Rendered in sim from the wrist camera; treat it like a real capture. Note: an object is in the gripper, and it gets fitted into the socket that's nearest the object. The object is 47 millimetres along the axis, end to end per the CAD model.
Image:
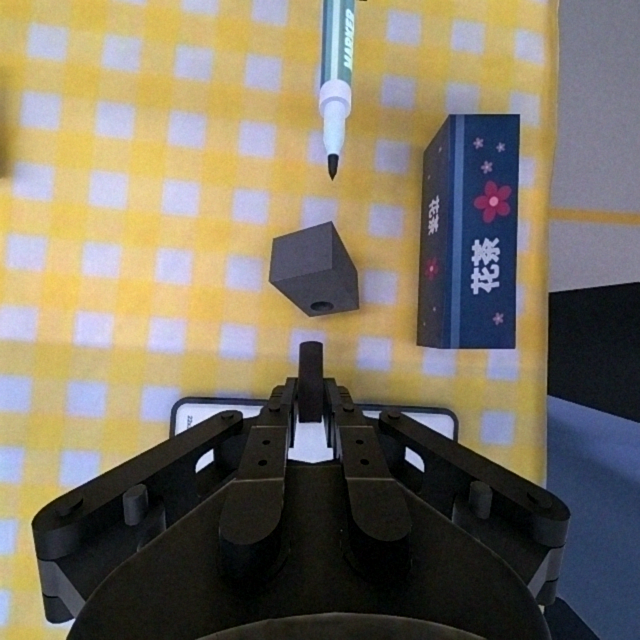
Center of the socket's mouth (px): (322, 306)
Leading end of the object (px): (311, 344)
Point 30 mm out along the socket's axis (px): (321, 348)
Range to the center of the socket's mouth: 17.6 cm
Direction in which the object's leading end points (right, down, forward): [-0.01, -0.89, 0.46]
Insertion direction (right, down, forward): [0.01, -0.92, 0.39]
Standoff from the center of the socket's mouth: 27.9 mm
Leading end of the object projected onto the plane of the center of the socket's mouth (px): (312, 305)

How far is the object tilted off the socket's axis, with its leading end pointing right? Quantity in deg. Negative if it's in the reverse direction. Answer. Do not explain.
-1

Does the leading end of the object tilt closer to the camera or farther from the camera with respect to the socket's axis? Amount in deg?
Farther, 5 degrees

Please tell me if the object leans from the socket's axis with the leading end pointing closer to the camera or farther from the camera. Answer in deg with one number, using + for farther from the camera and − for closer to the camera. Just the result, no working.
5

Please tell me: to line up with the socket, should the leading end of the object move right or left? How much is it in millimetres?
Right, 6.9 mm
